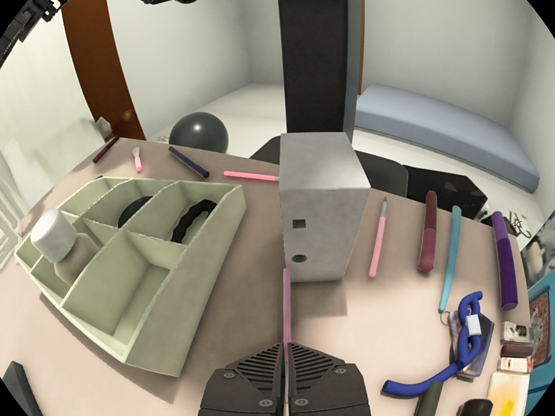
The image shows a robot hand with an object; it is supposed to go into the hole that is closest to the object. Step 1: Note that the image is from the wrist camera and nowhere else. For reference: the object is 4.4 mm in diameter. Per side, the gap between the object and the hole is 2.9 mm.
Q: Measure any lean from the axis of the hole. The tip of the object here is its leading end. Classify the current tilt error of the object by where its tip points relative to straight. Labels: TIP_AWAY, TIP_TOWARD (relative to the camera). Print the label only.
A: TIP_TOWARD
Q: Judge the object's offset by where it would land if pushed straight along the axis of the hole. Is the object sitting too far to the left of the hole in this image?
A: Yes
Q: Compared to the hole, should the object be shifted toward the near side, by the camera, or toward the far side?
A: Toward the near side, 8.1 mm.
